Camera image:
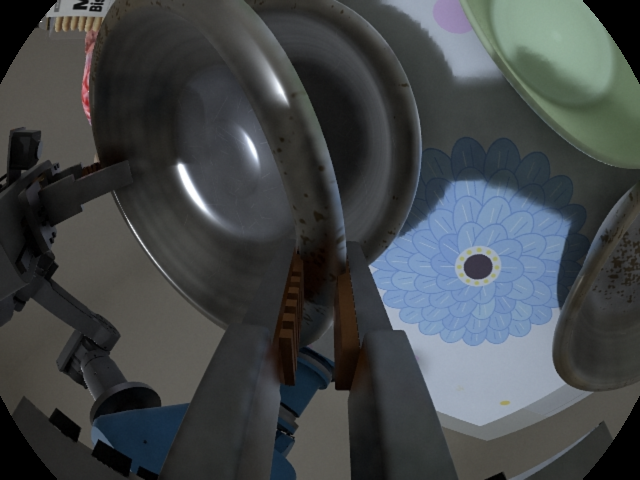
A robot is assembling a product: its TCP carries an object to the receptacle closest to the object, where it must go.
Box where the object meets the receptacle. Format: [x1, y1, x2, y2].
[100, 0, 490, 390]
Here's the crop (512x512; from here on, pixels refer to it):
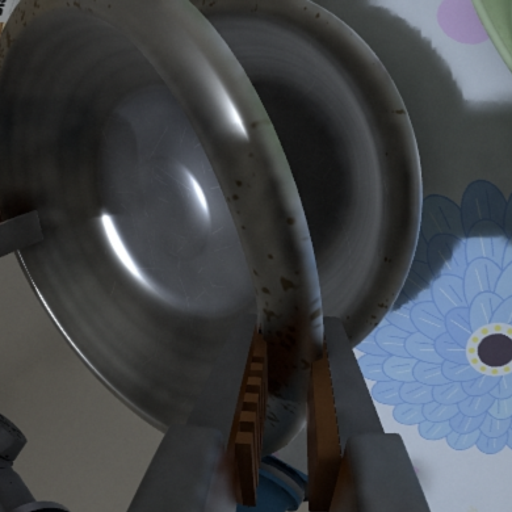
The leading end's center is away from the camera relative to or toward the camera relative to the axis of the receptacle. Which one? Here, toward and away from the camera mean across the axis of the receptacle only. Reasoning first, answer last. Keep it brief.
Leading end at (169, 210), receptacle at (192, 200)
Gap along the axis ≈ 7.8 mm
Pushed straight in, it lands at (182, 205)
Its miss has a component of 11.9 px away from the camera
Scale that way ≈ 1.49 px/mm
Offset = 11.9 / 1.49 = 8.0 mm
Final answer: away
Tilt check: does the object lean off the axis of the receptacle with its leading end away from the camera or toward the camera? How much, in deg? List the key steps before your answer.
If it were straight, the object would be seen about 52° from end-on
It's seen about 53° from end-on
Its rear end leans 53 - 52 = 1° away from the camera, so its leading end points toward the camera
Final answer: toward, 1 degree
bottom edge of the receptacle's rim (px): (248, 359)
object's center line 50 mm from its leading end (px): (72, 263)
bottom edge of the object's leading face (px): (212, 309)
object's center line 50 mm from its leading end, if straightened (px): (68, 253)
